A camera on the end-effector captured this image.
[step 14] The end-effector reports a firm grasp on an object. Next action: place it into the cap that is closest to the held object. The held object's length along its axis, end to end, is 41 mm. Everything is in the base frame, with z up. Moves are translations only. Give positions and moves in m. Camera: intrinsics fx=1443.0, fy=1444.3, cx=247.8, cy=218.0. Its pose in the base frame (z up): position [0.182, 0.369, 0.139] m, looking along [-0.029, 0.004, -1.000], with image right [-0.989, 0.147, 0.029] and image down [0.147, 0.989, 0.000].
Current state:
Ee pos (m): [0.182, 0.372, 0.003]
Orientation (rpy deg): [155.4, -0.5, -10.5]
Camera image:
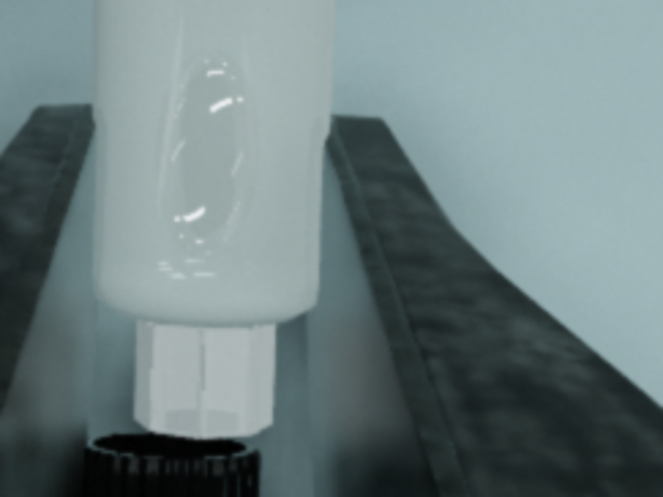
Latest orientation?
[155.4, -0.5, -10.5]
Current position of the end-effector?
[0.182, 0.372, 0.003]
